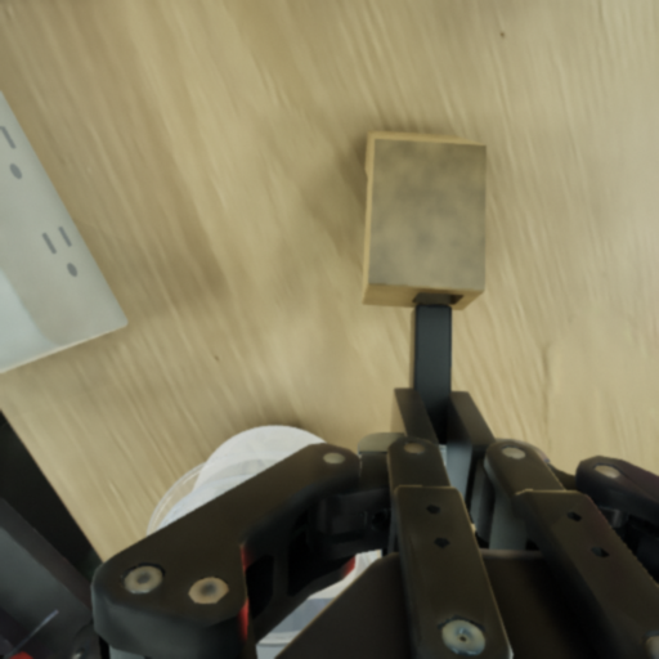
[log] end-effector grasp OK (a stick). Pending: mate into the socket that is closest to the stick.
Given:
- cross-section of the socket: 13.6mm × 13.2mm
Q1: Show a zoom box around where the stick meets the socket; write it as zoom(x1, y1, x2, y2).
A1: zoom(320, 250, 520, 450)
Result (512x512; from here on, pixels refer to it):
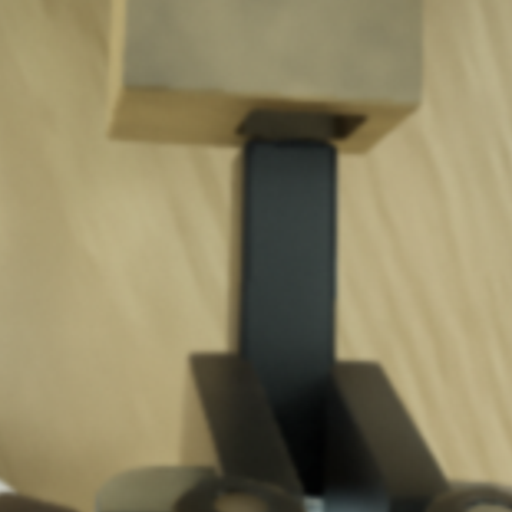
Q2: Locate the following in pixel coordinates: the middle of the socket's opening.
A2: (299, 125)
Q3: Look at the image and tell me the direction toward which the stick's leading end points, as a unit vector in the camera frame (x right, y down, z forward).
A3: [0.05, -0.98, 0.18]
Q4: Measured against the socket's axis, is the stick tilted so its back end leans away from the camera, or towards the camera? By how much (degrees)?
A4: 0.1° away
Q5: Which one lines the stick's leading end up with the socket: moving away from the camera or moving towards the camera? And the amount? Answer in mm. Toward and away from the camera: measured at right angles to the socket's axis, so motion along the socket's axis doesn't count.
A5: 7.5 mm towards
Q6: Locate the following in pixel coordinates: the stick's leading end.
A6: (284, 148)
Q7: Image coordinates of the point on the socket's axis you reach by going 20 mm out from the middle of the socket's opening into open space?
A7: (295, 294)
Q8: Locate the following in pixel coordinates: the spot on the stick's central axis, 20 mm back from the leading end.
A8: (281, 311)
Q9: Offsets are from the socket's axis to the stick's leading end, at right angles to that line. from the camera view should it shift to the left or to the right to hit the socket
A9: to the right
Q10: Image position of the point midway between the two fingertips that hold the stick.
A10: (276, 431)
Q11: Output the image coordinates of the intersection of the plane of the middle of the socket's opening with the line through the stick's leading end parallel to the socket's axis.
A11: (284, 139)
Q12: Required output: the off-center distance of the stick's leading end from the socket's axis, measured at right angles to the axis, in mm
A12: 7.7
